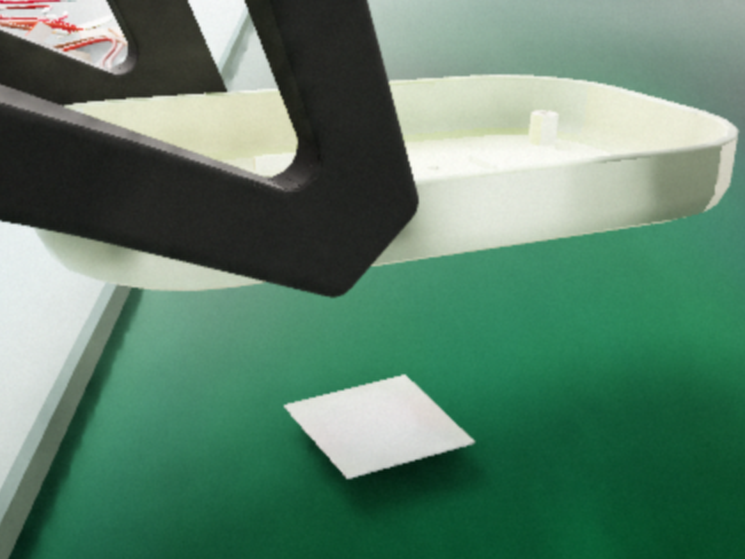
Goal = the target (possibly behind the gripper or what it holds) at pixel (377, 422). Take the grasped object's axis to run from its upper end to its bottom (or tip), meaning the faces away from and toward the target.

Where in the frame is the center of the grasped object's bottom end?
[380, 199]
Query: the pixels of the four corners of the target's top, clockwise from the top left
[284, 404], [405, 372], [475, 441], [345, 480]
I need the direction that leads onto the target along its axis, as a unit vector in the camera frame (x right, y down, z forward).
[0.01, 0.89, 0.46]
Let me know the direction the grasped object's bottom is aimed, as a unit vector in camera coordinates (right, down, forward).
[-0.02, 0.92, 0.38]
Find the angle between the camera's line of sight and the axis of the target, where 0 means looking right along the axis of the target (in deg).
56
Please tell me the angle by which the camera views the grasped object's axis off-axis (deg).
74
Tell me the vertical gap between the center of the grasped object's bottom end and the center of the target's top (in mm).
38.8
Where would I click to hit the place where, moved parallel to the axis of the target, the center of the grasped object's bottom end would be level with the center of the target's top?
[380, 427]
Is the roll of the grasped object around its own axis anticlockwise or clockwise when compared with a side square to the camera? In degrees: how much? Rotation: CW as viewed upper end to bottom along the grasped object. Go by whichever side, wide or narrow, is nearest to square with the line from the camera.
27° anticlockwise
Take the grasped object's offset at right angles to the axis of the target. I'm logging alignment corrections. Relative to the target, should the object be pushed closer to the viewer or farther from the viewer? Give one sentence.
It should be pushed farther from the viewer.
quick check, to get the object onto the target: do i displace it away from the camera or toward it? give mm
away from the camera, 1.4 mm
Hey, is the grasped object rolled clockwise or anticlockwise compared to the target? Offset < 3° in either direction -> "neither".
neither
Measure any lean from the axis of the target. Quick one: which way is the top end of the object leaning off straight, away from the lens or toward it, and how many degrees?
Away from the lens, 5°
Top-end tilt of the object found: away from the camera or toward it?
The top end is tilted 5° away from the camera.
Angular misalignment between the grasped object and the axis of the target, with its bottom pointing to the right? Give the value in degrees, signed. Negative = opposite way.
-2
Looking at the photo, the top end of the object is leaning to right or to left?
right
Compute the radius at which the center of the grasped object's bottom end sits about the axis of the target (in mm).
1.5
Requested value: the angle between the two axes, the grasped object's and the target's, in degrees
5
